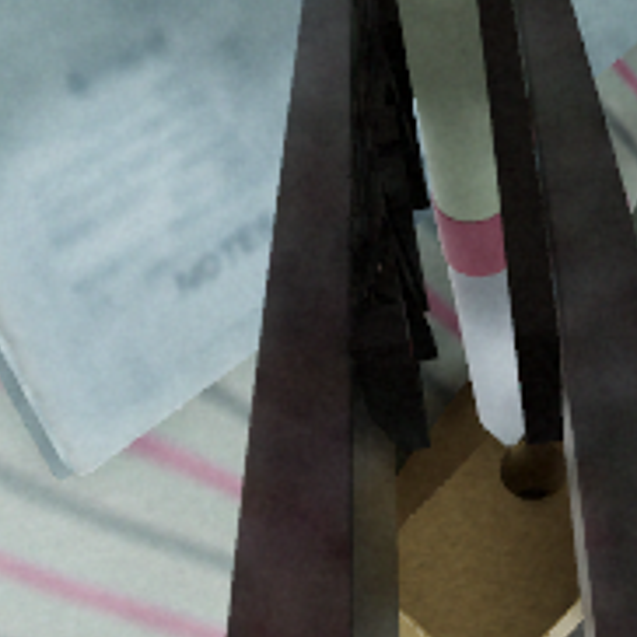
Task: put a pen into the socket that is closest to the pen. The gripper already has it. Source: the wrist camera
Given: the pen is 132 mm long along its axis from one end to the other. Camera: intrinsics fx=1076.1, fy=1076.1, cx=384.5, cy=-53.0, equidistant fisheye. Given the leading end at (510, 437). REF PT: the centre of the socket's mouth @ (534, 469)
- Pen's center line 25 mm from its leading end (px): (501, 375)
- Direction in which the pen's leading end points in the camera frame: [0.15, 0.75, 0.65]
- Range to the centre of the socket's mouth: 18.9 cm
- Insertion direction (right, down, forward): [0.13, 0.67, 0.73]
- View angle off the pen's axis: 23°

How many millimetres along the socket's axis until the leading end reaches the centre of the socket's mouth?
Can't tell exactly when looking along the axis: probably 0 to 5 mm. A side view would help.
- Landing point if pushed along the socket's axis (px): (510, 440)
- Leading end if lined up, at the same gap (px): (533, 467)
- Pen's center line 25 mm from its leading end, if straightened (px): (505, 392)

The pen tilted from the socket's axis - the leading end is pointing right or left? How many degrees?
1° right

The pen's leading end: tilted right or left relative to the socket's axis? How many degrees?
1° right

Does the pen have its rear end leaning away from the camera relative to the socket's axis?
Yes

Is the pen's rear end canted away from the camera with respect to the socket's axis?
Yes

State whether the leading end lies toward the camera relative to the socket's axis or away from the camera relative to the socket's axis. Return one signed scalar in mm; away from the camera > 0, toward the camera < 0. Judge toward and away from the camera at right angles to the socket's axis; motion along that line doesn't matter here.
5.7

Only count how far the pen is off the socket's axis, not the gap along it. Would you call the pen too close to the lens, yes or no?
No
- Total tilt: 7°
